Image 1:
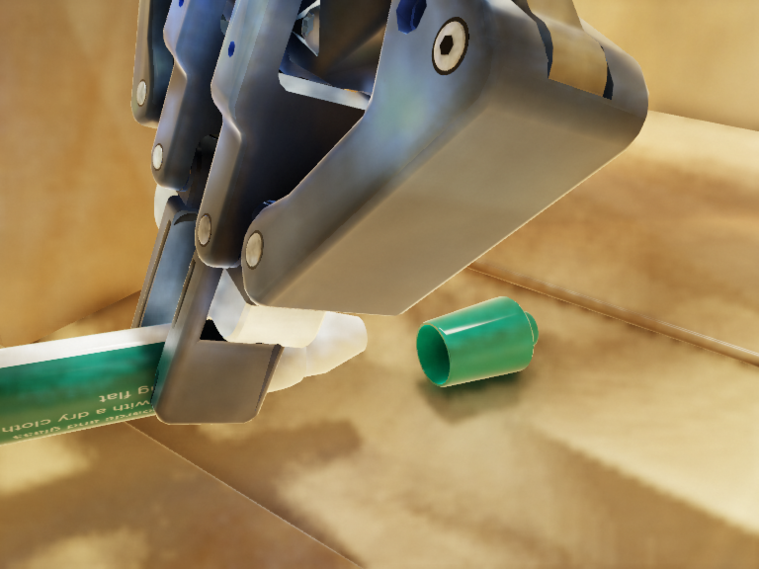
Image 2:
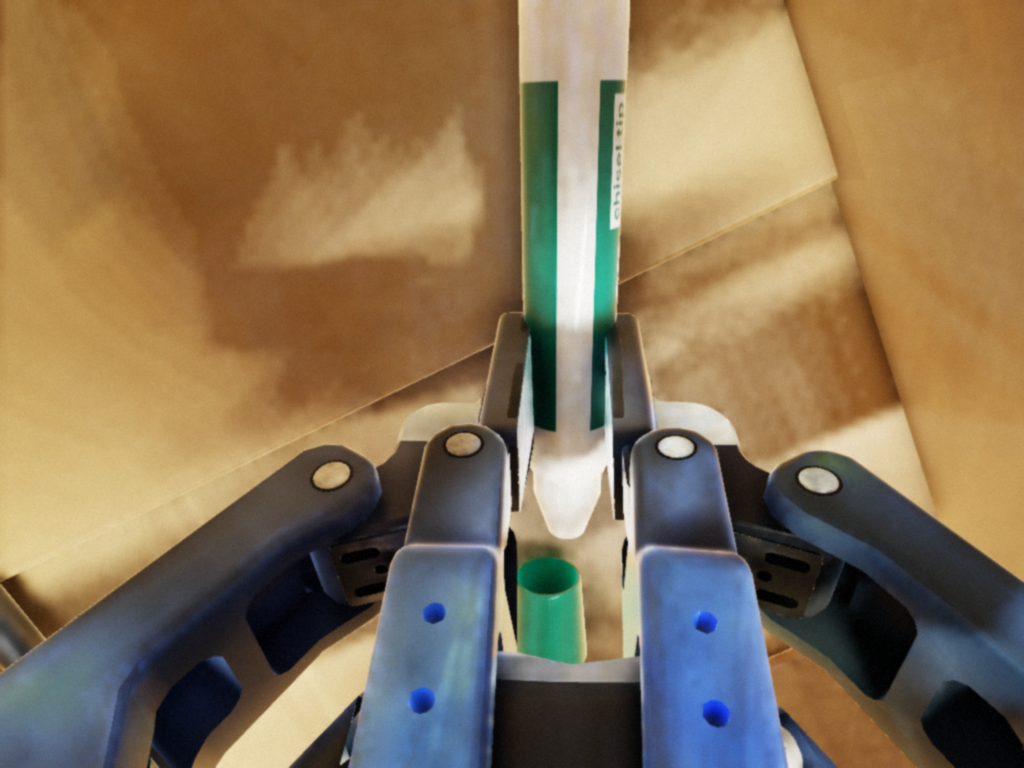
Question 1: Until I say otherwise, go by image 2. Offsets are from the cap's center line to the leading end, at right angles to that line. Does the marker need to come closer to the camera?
No.
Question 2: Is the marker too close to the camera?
Yes.
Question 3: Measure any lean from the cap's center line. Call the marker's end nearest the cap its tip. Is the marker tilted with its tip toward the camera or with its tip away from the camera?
It's tilted 4° with its tip away from the camera.
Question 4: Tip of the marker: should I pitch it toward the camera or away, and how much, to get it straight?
Toward, 4°
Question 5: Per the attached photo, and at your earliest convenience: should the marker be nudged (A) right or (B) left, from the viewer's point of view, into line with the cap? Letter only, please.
B
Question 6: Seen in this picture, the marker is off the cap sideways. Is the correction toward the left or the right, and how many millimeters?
Toward the left, 4.7 mm
